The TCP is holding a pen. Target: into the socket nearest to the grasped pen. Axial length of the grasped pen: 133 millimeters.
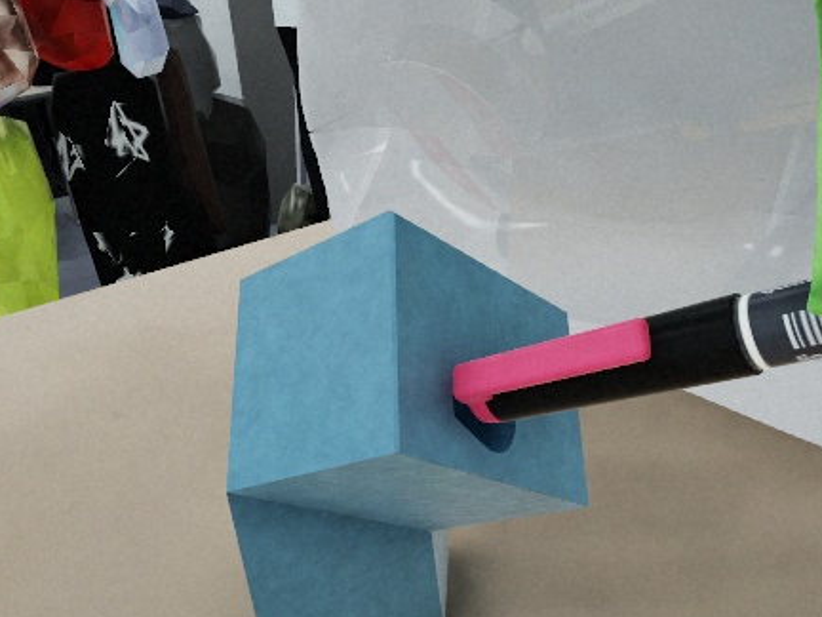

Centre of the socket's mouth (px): (485,406)
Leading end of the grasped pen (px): (476,391)
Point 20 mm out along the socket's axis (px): (588,379)
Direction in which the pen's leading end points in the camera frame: [-0.73, 0.25, 0.64]
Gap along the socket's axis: 2.3 mm
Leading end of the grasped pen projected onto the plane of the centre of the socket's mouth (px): (465,394)
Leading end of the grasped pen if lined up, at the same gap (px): (496,403)

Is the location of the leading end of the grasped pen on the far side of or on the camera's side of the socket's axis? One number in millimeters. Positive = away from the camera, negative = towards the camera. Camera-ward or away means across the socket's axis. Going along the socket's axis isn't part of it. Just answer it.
-5.2

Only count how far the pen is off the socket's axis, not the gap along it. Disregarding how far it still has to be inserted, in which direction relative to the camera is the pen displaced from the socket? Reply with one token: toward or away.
toward

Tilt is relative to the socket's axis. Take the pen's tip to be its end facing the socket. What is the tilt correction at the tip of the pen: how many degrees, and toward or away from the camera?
2° toward the camera

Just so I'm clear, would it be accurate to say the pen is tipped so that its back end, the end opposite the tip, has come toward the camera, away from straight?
Yes

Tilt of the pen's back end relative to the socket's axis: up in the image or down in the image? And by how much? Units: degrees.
2° down

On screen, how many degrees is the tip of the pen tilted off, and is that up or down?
2°, up
